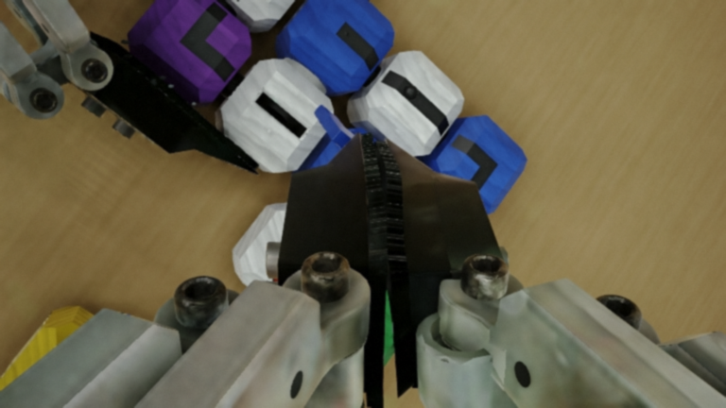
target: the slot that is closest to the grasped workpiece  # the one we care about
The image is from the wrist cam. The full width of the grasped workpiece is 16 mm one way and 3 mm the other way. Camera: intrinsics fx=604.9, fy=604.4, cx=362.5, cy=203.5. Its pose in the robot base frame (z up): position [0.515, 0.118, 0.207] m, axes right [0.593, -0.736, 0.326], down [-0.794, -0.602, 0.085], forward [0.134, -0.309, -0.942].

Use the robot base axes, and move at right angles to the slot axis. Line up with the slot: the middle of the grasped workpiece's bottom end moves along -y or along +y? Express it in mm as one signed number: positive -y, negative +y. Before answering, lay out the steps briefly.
Move right ≈ -8.0 mm, along [0.63, -0.78, 0.00]
Move toward the bottom of the picture ≈ -3.8 mm, along [-0.78, -0.63, 0.00]
y: -8.0 × -0.78 + -3.8 × -0.63 = 8.6 mm
Answer: -8.6

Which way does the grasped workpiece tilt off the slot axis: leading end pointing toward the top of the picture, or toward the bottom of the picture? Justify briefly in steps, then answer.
Leading end at (338, 124)
10 mm back along its center line: (348, 137)
If it were straight, that would be at (350, 123)
The difference has a component of 14.7 px toward the bottom of the picture
At about 4.27 px/mm, that's 14.7 / 4.27 = 3.4 mm
Its tail end leans asin(3.4 / 10) = 20° that way, so its leading end points toward the top of the picture
Answer: Up

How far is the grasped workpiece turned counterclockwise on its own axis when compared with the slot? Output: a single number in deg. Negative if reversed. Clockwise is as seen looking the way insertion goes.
+2

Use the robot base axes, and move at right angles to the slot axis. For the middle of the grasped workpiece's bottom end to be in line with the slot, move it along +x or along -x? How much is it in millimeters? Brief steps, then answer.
Move right ≈ -8.0 mm, along [0.63, -0.78, 0.00]
Move toward the bottom of the picture ≈ -3.8 mm, along [-0.78, -0.63, 0.00]
x: -8.0 × 0.63 + -3.8 × -0.78 = -2.1 mm
Answer: -x, 2.1 mm

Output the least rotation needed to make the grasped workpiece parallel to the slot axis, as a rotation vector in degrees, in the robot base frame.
[-11, 17, 0]

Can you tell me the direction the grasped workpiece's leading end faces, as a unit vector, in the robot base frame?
[0.29, 0.19, -0.94]

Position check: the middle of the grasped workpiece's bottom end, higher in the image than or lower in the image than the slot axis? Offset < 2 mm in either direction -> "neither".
Lower

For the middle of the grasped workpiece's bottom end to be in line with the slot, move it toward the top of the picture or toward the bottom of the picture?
Up

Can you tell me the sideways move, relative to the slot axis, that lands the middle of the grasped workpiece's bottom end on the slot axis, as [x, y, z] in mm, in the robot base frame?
[-2.0, 8.6, 0.0]

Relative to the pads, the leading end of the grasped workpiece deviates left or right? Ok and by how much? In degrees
Left, 15°

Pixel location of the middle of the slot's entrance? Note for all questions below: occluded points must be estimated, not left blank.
(281, 115)

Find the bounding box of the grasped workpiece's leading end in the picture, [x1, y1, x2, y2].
[313, 103, 361, 145]

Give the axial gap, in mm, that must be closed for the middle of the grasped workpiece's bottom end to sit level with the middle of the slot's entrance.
Hard to tell when looking along the axis: probably 18 to 37 mm. A side view would help.

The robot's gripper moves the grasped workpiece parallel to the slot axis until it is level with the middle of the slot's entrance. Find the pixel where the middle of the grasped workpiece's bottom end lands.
(308, 128)

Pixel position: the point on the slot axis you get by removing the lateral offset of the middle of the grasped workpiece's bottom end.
(307, 108)
